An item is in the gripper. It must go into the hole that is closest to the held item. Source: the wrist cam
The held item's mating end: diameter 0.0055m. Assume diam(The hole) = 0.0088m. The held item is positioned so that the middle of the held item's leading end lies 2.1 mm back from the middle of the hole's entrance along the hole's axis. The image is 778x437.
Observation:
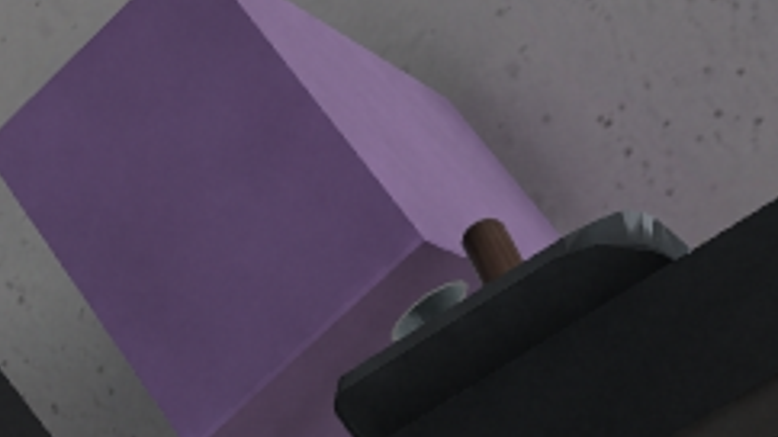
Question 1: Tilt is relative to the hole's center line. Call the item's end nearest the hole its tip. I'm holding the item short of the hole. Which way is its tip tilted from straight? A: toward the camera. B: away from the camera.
B
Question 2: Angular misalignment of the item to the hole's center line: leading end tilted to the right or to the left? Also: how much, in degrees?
10 degrees right
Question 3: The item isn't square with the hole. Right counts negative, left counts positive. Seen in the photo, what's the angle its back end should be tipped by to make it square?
-10°
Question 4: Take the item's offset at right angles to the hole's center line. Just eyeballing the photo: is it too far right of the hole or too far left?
It's too far right.
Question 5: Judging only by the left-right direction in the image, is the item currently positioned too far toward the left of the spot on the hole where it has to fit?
No
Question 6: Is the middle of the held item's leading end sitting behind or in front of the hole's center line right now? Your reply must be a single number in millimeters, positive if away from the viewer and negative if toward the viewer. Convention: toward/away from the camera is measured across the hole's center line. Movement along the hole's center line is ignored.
-16
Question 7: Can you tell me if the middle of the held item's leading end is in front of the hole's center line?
Yes
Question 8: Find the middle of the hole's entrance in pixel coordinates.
(429, 312)
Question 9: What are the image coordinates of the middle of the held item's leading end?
(479, 228)
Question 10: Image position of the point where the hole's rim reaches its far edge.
(438, 322)
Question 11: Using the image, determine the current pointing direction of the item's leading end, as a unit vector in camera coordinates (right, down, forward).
[-0.39, -0.78, 0.49]
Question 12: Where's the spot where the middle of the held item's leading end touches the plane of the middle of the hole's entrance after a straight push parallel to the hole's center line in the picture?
(468, 214)
